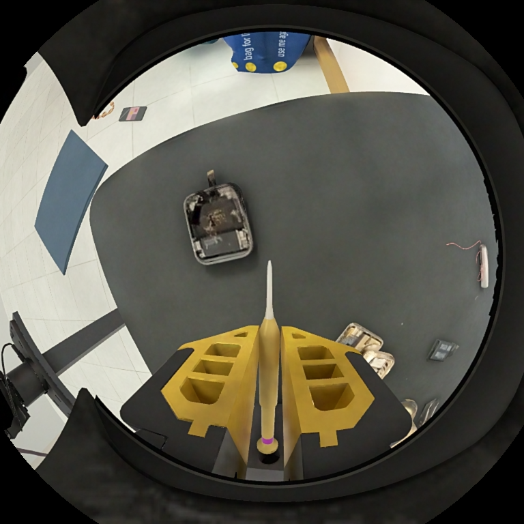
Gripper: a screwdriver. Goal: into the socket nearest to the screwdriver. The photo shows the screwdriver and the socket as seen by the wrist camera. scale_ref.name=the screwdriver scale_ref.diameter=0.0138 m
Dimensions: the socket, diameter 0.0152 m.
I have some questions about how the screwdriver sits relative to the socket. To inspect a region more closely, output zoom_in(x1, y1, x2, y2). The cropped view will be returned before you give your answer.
zoom_in(200, 380, 300, 480)
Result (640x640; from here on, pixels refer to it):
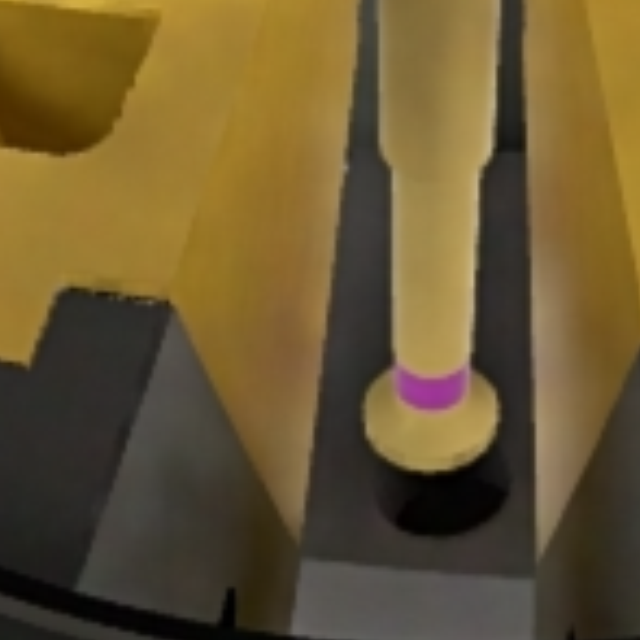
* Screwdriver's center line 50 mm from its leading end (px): [436, 137]
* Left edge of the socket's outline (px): [372, 499]
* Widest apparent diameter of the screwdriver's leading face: 132 px
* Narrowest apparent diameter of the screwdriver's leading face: 98 px
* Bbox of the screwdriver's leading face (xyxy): [364, 376, 496, 475]
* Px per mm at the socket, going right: 9.2
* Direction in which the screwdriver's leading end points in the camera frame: [0.00, 0.99, 0.15]
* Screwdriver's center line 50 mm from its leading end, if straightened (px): [342, 148]
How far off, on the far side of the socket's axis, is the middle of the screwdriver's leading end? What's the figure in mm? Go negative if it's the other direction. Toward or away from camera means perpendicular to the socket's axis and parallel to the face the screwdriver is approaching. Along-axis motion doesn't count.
4
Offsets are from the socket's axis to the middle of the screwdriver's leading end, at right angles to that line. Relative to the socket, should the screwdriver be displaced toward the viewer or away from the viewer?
Toward the viewer
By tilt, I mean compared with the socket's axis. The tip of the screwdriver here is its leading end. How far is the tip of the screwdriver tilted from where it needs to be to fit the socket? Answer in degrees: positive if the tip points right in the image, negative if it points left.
-9°
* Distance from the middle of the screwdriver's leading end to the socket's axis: 4 mm
